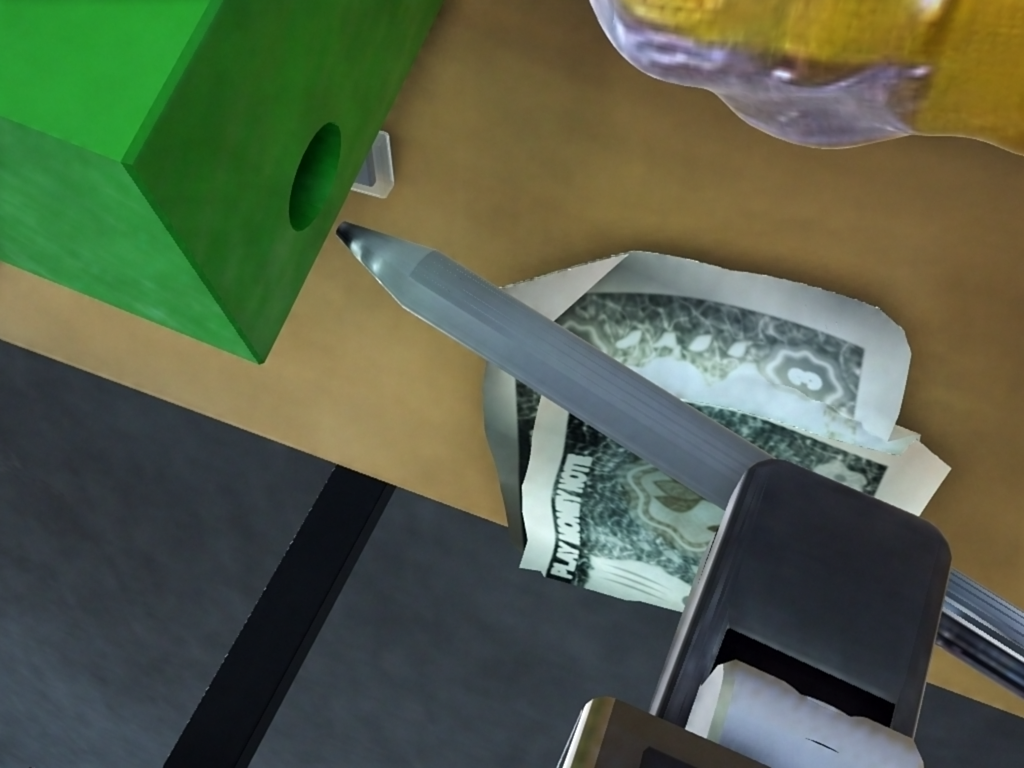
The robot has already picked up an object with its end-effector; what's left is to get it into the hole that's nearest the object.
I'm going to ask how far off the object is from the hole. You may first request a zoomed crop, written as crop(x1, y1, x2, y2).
crop(200, 0, 620, 420)
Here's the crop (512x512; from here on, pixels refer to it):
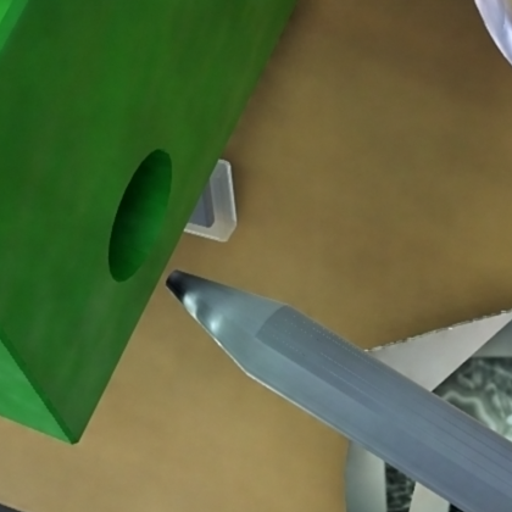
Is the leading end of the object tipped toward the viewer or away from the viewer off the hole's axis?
away
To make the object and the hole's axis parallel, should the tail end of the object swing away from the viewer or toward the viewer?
away
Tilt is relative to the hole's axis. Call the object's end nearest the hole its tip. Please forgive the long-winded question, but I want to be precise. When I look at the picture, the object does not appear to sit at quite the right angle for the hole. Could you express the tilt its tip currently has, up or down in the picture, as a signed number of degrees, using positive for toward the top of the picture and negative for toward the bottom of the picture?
+10°
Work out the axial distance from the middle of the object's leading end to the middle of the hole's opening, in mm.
5.4 mm
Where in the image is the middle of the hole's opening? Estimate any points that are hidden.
(141, 216)
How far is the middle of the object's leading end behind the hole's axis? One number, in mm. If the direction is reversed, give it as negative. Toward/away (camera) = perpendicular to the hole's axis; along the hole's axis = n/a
-1.1
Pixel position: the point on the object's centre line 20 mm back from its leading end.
(339, 382)
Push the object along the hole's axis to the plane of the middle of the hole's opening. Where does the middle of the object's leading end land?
(121, 259)
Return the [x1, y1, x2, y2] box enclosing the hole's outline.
[108, 148, 171, 282]
